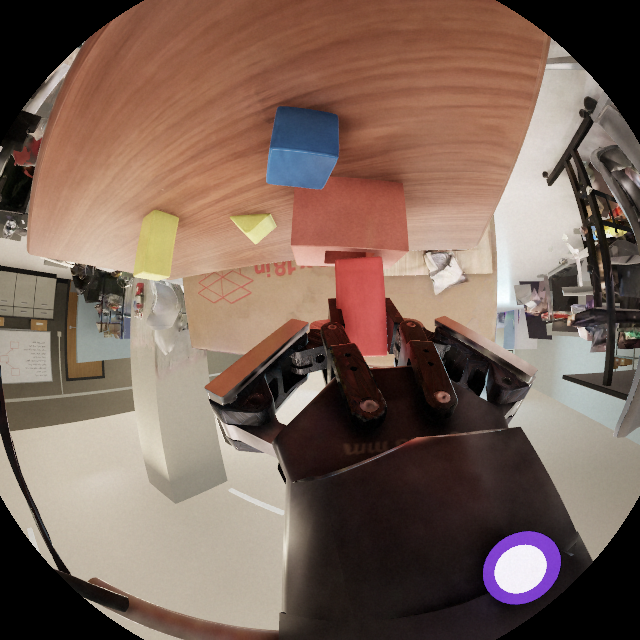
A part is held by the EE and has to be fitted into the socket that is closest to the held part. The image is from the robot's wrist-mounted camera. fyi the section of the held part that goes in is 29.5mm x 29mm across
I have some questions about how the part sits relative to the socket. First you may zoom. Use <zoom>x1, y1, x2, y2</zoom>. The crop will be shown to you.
<zoom>310, 210, 490, 390</zoom>
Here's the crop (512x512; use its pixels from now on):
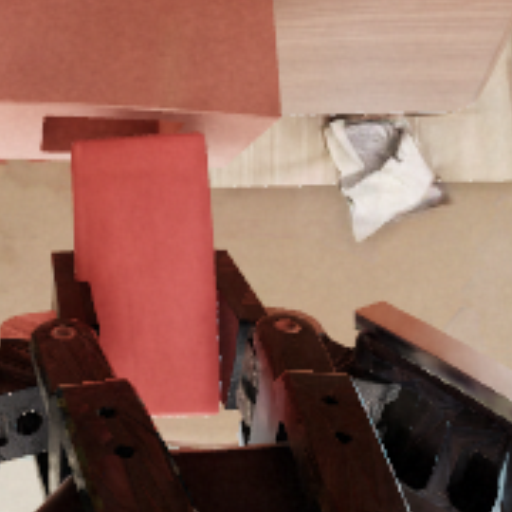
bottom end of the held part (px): (141, 151)
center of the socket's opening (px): (107, 137)
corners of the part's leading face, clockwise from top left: (69, 138), (205, 129), (202, 162), (87, 169)
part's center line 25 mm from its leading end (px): (147, 257)
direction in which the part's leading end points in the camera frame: [-0.03, -1.00, 0.05]
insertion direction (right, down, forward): [0.03, -1.00, 0.04]
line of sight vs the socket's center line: 73.4 degrees
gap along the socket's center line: 6 mm
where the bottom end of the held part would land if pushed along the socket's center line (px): (141, 126)

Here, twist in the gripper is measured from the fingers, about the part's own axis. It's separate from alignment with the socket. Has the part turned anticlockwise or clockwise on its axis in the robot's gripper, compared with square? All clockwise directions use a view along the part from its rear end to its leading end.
anticlockwise

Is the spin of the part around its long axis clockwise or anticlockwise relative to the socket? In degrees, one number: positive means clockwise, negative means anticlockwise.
-13.0

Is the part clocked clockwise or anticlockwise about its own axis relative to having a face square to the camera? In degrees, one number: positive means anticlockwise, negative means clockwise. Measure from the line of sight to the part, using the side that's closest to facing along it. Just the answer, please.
2.5

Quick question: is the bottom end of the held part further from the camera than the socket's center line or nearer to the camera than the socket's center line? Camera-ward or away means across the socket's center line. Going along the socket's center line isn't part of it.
nearer

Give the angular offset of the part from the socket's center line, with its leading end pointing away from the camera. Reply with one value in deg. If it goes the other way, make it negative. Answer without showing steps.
0.0

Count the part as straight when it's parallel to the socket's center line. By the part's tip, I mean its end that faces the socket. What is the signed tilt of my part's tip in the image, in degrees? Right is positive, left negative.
-3.4°

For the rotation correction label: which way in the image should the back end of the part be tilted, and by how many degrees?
Left, 3.4°
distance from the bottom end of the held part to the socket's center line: 13 mm
